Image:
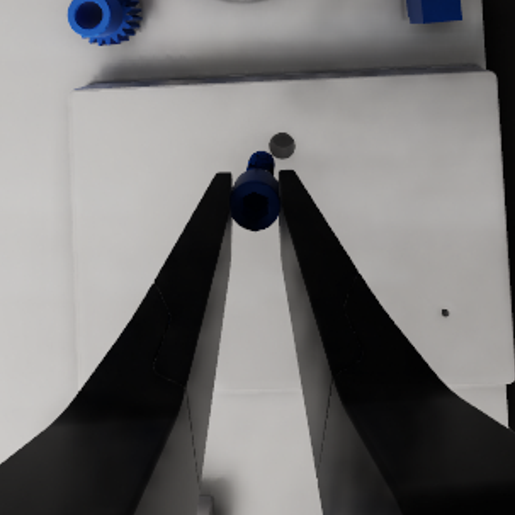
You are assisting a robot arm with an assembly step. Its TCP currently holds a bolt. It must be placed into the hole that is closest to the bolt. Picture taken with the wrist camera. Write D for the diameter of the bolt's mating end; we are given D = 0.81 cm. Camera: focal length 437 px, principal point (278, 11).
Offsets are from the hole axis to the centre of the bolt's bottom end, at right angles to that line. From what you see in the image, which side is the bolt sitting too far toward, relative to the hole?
The left
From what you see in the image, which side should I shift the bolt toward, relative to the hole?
The right
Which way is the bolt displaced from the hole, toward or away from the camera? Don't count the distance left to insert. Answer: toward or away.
away
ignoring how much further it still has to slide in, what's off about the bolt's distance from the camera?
it's too far
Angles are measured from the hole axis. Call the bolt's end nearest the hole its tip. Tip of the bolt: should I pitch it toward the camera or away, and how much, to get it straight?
Away, 4°
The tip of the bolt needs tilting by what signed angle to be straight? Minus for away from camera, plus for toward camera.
-4°
